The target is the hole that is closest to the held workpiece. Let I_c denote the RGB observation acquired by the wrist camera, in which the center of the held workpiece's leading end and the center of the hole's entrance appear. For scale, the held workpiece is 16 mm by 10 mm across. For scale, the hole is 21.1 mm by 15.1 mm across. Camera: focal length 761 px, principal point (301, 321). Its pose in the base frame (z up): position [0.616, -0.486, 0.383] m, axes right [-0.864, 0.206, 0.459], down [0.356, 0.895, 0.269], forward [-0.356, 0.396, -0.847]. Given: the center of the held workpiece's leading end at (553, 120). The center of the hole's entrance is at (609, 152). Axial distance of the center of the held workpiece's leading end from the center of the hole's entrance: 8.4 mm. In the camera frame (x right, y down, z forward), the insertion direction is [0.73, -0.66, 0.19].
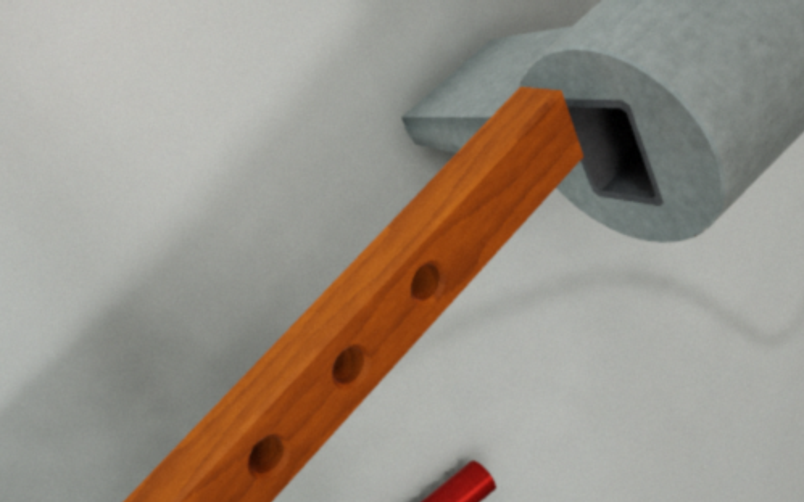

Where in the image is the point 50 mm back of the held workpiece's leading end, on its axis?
(379, 307)
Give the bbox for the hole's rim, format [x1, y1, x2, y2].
[563, 106, 657, 198]
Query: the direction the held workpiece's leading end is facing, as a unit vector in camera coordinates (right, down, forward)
[0.68, -0.71, 0.21]
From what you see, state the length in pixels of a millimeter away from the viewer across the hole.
3.2
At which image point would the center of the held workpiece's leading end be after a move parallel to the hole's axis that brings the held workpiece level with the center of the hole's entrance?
(583, 93)
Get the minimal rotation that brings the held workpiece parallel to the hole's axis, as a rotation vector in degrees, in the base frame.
[-1, 3, -3]
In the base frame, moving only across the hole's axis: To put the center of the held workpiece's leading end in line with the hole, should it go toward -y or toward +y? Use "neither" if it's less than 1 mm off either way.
+y
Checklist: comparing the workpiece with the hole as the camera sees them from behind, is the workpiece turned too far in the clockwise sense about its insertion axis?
Yes
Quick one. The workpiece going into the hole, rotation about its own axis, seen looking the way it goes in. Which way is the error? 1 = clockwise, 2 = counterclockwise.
1
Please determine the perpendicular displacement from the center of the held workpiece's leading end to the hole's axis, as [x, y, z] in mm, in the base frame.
[-5.0, 12.6, 1.1]
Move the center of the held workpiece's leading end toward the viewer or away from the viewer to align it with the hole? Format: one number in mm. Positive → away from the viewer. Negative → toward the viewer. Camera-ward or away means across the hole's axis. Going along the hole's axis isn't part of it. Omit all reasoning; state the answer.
7
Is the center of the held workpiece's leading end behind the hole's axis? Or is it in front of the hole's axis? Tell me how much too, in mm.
In front, 7 mm
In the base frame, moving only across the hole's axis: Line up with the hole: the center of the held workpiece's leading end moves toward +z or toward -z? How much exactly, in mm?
+z, 1 mm
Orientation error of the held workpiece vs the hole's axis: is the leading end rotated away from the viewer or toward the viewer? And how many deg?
Away, 1°
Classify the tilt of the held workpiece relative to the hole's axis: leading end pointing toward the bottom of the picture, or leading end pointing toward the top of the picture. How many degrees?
Up, 4°
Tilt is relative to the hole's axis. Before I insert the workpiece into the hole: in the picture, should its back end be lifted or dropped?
Lifted
